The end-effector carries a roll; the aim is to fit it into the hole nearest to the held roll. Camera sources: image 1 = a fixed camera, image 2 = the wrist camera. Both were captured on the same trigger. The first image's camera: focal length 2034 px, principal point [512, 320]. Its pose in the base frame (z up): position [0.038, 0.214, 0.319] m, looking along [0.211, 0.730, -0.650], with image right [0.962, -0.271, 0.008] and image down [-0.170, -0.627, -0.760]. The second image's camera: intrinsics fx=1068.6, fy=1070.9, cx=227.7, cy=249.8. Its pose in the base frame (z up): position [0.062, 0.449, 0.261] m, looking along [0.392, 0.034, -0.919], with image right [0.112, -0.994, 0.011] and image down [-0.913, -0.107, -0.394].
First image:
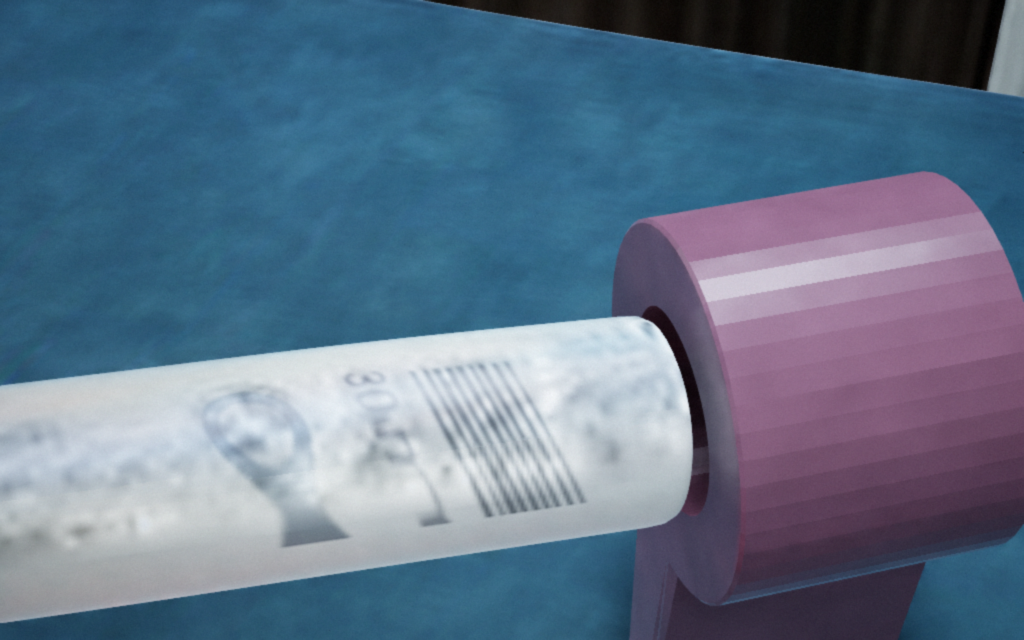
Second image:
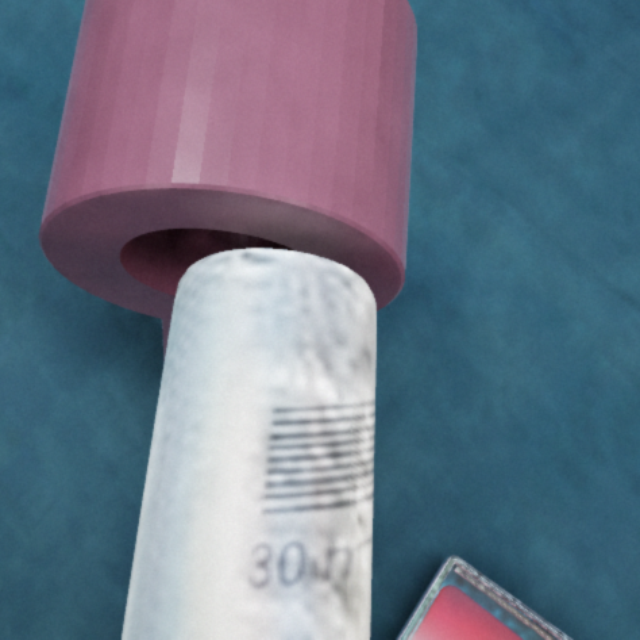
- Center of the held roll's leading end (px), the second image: [276, 291]
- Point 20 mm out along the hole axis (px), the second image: [207, 372]
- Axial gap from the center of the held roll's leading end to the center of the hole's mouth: 6.8 mm
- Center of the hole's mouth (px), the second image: [220, 270]
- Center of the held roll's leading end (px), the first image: [657, 418]

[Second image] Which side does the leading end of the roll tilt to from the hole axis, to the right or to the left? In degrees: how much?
0.4 degrees left
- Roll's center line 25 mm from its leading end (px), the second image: [264, 425]
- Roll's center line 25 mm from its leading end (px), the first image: [515, 436]
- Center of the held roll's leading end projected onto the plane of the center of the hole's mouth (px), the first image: [695, 411]
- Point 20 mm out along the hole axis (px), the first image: [562, 433]

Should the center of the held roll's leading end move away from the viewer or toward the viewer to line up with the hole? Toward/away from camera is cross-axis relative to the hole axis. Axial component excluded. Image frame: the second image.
Away

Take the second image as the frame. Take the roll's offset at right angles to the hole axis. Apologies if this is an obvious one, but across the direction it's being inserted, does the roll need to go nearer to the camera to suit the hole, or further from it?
further
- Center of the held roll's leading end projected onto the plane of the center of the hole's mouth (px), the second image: [280, 256]

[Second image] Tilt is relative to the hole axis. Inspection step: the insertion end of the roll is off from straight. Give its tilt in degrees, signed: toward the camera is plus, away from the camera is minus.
-5.4°

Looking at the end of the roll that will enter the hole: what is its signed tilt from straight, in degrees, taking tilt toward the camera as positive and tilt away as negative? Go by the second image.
-5.4°
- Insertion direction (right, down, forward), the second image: [0.11, -0.91, 0.39]
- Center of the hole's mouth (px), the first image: [671, 412]
